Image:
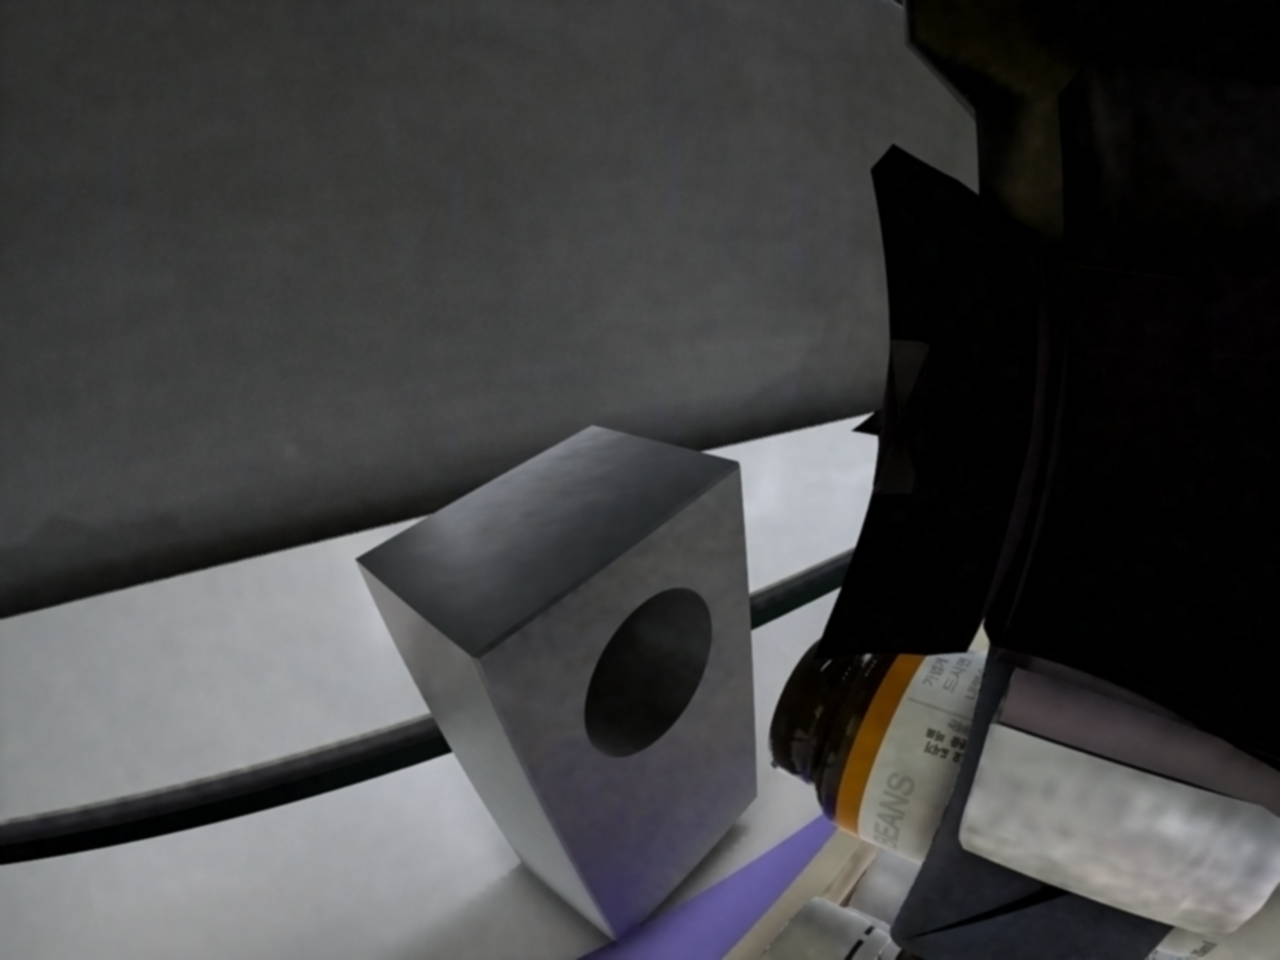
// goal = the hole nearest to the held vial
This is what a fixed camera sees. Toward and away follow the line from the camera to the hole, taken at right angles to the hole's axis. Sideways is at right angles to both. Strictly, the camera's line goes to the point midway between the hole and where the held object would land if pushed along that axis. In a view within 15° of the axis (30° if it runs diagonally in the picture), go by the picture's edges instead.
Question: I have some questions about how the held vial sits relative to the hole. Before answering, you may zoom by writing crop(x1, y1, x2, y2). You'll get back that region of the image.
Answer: crop(410, 390, 920, 900)
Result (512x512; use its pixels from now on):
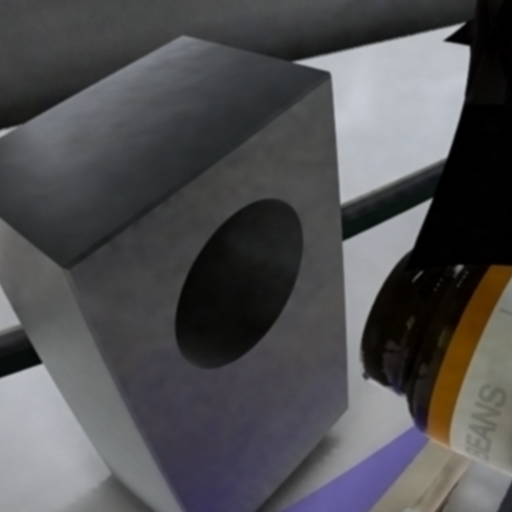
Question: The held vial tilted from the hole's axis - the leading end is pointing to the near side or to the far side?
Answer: Far side
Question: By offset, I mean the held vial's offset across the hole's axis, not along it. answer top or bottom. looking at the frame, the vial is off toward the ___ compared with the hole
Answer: top
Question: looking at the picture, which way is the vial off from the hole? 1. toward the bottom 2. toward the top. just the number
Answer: 2
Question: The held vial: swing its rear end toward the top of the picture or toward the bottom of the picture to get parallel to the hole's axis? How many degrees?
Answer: Down, 2°
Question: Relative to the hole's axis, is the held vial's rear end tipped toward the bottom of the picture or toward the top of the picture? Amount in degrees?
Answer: Up, 2°
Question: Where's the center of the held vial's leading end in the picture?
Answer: x=402, y=315
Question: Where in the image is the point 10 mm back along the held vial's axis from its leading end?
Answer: x=475, y=343
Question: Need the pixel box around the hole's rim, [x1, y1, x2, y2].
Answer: [175, 199, 302, 368]
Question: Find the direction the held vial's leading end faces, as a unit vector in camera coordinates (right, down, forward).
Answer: [-0.70, -0.16, 0.70]
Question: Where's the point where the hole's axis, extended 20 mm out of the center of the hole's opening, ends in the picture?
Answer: x=363, y=348
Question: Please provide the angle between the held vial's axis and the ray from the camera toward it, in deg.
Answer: 67°
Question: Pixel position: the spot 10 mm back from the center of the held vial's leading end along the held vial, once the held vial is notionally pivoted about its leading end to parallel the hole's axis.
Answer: x=475, y=346
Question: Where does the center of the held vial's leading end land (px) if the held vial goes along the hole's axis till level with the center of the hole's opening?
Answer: x=257, y=247
